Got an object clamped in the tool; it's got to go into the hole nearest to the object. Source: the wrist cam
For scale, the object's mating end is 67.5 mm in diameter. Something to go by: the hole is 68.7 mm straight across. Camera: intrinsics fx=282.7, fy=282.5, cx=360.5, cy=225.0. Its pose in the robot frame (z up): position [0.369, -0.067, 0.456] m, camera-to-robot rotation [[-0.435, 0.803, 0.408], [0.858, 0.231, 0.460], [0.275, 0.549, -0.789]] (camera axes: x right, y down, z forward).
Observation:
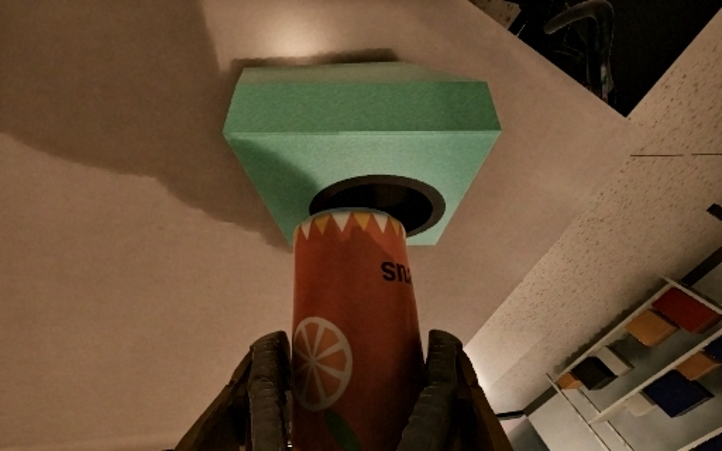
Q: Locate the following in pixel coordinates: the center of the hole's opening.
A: (376, 215)
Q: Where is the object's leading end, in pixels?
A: (348, 225)
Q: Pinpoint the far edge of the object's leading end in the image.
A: (350, 240)
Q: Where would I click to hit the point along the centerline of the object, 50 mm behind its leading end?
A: (353, 308)
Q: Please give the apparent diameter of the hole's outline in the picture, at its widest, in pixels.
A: 110 px
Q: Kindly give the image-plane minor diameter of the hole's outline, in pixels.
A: 54 px
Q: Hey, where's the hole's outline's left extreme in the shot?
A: (322, 215)
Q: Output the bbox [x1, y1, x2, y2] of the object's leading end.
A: [302, 204, 394, 240]
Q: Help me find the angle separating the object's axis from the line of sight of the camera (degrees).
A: 67.7°
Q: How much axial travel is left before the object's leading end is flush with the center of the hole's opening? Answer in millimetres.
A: 7 mm
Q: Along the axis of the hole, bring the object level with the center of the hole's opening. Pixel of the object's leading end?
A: (348, 215)
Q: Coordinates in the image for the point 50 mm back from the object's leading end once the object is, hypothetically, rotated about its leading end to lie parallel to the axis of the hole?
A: (346, 307)
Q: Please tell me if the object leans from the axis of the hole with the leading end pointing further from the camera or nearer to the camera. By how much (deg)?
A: Nearer, 4.7°
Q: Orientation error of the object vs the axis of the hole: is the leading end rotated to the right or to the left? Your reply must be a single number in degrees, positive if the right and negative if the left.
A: -4.2
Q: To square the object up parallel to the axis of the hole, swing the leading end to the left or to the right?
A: Right
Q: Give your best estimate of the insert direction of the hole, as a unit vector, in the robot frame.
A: [-0.53, 0.00, -0.85]
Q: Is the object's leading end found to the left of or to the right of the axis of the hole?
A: Left
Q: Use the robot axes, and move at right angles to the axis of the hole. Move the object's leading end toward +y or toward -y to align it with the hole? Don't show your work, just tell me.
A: +y
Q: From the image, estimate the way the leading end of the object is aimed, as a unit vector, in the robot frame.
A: [-0.56, -0.11, -0.82]
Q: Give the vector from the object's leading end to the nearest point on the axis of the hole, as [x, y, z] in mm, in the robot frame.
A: [-7.9, 15.0, 5.0]
